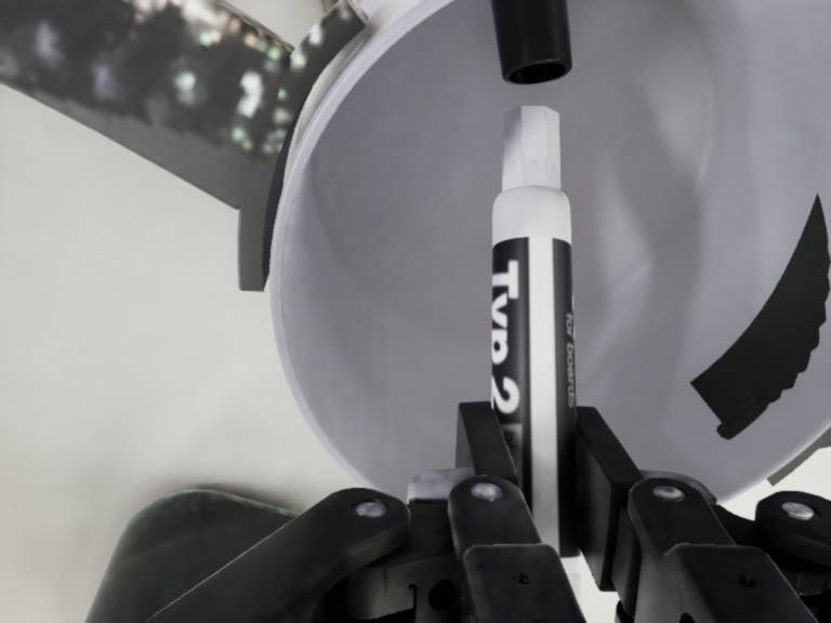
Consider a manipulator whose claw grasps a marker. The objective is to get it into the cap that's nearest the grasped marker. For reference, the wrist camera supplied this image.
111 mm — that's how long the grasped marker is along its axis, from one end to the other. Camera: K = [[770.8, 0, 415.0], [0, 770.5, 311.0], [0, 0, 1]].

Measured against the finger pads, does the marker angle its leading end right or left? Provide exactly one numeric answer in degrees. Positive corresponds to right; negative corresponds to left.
0
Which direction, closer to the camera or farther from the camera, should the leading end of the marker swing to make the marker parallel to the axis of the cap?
Closer
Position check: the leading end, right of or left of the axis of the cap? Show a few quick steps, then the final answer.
Leading end at [530, 118], cap at [537, 73]
Gap along the axis ≈ 11.3 mm
Pushed straight in, it lands at [524, 69]
Its miss has a component of 12.2 px left
Scale that way ≈ 4.46 px/mm
Offset = 12.2 / 4.46 = 2.7 mm
Final answer: Left
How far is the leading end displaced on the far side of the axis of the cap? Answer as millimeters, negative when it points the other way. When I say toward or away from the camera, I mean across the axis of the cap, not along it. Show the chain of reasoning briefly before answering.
Leading end at [530, 118], cap at [537, 73]
Gap along the axis ≈ 11.3 mm
Pushed straight in, it lands at [524, 69]
Its miss has a component of 6.1 px closer to the camera
Scale that way ≈ 1.49 px/mm
Offset = 6.1 / 1.49 = 4.1 mm
Final answer: -4.1
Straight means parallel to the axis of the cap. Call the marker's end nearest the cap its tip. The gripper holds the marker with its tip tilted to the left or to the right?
The tip is tilted to the right.
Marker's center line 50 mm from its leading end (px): [532, 337]
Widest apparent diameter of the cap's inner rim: 58 px
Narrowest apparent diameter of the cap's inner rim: 19 px
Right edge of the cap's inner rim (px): [566, 69]
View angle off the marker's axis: 64°
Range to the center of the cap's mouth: 18.8 cm
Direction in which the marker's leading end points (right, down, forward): [0.02, -0.98, 0.21]
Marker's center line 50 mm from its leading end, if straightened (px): [554, 339]
